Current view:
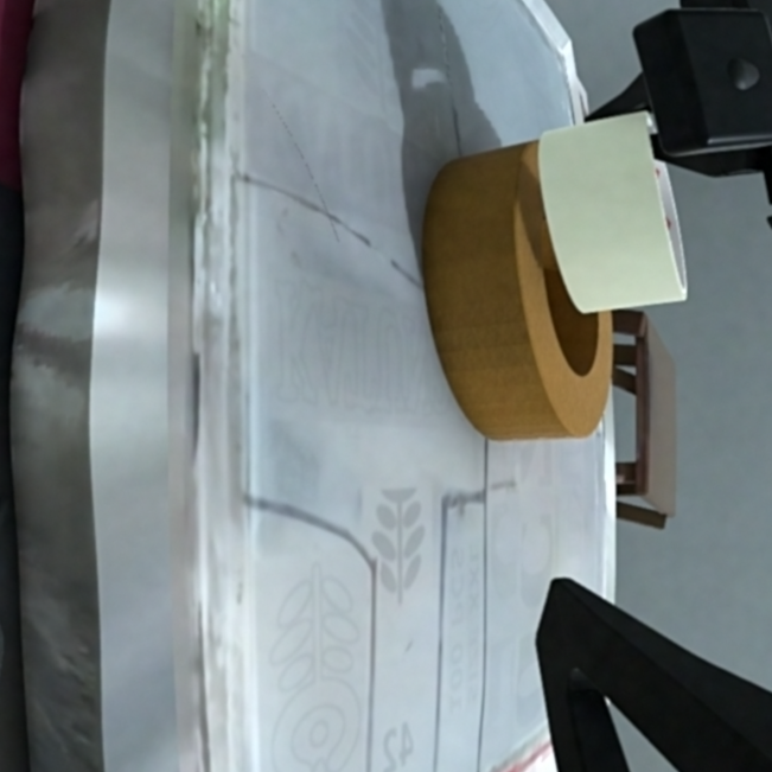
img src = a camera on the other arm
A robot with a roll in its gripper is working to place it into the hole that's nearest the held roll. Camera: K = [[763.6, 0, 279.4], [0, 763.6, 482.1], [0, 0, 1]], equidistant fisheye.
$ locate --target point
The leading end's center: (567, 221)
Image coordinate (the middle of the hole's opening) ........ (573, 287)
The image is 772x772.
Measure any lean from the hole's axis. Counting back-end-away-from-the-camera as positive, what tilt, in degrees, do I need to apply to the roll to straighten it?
-4 degrees

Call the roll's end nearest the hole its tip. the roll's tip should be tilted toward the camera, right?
no

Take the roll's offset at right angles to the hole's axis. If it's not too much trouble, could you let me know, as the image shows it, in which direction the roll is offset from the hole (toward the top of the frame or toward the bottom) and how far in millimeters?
Toward the top of the frame, 30.9 mm

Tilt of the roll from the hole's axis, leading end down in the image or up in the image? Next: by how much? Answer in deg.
1° down

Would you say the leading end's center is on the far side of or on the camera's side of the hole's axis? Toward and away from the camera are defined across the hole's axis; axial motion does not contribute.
Camera's side

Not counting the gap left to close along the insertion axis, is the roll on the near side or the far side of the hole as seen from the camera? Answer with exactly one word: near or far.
near

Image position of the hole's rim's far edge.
(594, 281)

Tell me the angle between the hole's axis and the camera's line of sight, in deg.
74

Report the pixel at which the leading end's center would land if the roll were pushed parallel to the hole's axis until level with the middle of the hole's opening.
(552, 224)

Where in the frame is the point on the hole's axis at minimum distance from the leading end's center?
(588, 285)
